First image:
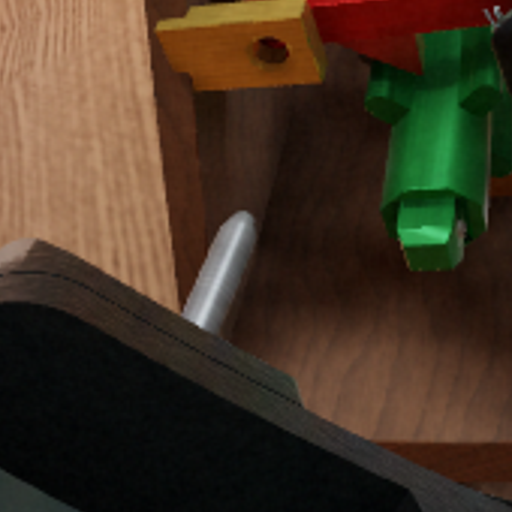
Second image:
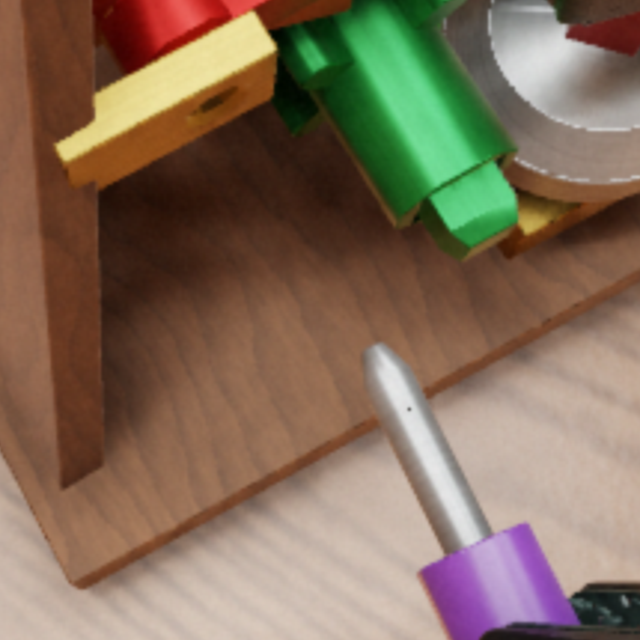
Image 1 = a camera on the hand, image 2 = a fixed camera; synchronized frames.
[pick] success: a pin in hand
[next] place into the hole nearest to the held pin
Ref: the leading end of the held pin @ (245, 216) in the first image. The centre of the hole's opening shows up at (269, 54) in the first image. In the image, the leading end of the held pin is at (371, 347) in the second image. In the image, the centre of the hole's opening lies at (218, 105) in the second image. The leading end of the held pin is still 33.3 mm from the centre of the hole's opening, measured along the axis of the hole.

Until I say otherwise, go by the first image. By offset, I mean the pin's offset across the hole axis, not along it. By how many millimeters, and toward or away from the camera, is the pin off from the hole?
3.3 mm away from the camera.
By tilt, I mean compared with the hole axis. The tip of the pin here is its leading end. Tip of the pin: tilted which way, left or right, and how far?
6° to the right
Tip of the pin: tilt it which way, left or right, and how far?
6° to the left
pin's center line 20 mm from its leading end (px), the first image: (202, 318)
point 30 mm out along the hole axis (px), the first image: (232, 182)
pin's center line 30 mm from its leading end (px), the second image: (491, 589)
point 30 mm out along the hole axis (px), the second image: (348, 321)
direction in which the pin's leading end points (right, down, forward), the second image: [-0.39, -0.87, 0.30]
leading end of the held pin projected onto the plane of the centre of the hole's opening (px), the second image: (228, 112)
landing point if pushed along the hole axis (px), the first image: (284, 71)
